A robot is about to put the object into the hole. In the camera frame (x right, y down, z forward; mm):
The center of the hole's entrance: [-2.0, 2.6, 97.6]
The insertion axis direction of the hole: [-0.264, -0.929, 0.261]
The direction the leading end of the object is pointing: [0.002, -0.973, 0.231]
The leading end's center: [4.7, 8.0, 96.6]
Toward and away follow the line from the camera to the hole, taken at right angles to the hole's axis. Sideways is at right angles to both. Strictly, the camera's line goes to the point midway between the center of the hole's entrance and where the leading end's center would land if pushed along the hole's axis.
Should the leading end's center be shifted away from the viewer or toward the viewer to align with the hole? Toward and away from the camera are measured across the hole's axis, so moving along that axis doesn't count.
Toward
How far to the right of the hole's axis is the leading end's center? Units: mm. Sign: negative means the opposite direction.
4.9
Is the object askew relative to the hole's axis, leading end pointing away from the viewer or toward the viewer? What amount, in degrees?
Toward, 1°
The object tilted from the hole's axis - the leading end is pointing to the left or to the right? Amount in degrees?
Right, 16°
